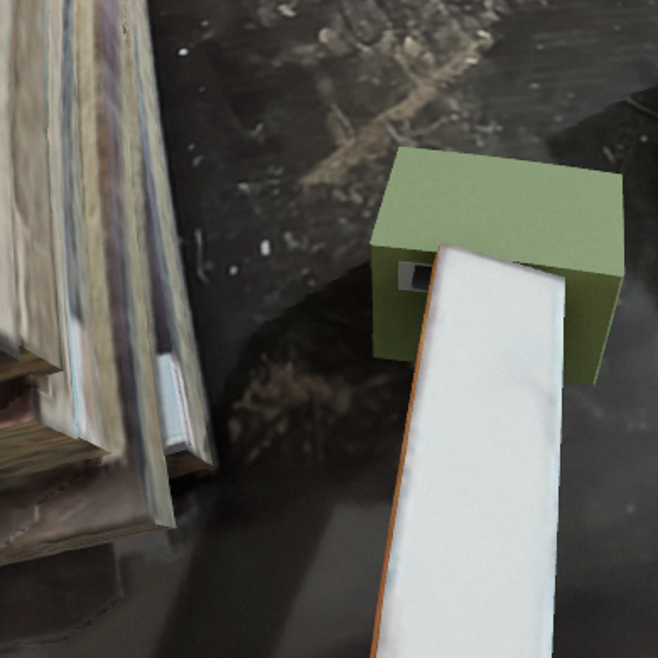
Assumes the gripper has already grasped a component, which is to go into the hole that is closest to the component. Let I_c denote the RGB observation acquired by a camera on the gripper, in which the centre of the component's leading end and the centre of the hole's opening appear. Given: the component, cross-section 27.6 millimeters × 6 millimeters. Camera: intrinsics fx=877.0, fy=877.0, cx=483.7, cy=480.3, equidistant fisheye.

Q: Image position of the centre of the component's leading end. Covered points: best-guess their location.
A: [499, 268]

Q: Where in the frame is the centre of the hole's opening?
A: [475, 284]

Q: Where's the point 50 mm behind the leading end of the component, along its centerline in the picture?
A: [480, 458]

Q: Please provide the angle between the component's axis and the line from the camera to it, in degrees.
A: 42 degrees

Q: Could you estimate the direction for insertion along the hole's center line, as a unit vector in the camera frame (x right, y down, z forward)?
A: [0.10, -0.82, 0.57]

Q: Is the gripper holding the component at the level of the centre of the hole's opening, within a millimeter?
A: yes

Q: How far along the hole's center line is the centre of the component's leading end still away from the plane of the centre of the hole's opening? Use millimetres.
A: 1 mm

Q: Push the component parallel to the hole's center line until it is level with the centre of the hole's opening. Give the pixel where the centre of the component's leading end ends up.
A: [499, 267]

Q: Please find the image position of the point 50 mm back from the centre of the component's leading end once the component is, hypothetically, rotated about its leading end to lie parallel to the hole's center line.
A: [474, 457]

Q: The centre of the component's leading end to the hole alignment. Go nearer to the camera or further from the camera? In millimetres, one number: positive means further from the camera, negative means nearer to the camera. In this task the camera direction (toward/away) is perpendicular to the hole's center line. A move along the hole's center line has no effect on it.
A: 6

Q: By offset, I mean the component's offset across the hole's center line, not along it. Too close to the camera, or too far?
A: Too close.

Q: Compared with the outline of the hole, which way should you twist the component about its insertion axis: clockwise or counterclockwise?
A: Twist it counterclockwise.

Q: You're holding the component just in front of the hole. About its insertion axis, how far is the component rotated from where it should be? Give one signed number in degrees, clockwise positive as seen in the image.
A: +13°

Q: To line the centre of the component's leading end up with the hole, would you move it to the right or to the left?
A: left

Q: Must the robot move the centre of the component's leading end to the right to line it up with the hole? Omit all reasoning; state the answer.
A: no

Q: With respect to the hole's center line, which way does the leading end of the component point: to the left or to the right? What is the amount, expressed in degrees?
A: left, 1 degree

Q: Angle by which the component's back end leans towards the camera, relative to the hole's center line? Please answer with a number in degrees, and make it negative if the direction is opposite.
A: 0
